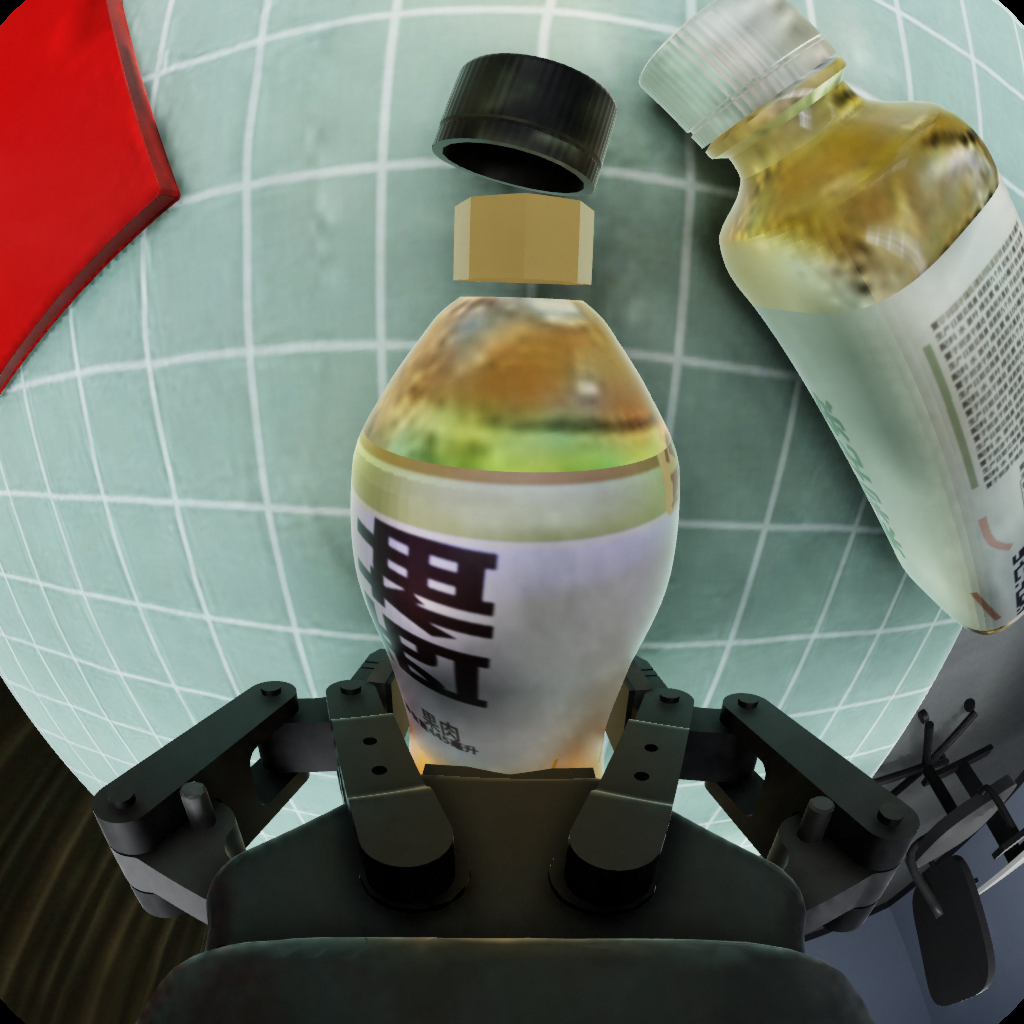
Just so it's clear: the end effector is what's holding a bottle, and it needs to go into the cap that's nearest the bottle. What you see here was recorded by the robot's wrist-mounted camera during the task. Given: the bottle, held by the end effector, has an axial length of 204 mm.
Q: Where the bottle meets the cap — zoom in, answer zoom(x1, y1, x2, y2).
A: zoom(230, 10, 780, 560)
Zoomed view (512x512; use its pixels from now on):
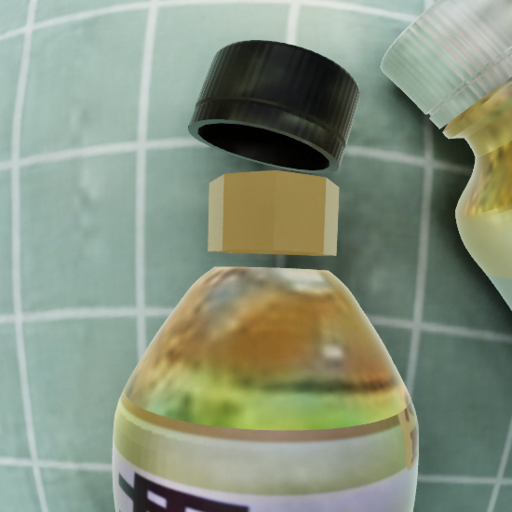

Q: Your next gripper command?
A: Swing the bottle's tail end 14° left, pivoting on its leading end. Shift the bottle 4 mm left. Then guide it straight in.
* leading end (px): [274, 183]
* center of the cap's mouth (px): [263, 147]
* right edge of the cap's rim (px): [328, 167]
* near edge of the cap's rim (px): [267, 129]
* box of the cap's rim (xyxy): [198, 123, 329, 170]
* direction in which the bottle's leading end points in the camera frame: [0.03, -0.90, -0.43]
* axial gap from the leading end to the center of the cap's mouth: 7 mm
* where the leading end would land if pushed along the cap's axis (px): [283, 152]
